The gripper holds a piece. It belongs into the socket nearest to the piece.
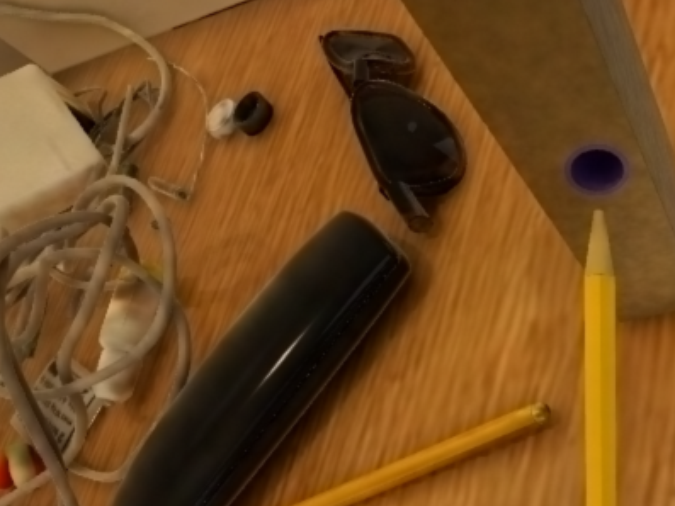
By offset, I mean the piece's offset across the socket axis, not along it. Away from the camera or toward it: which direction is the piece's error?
Toward the camera.
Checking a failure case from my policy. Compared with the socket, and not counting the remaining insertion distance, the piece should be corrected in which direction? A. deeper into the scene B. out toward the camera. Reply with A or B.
A
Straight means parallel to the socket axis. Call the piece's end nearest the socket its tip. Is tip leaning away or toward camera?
toward
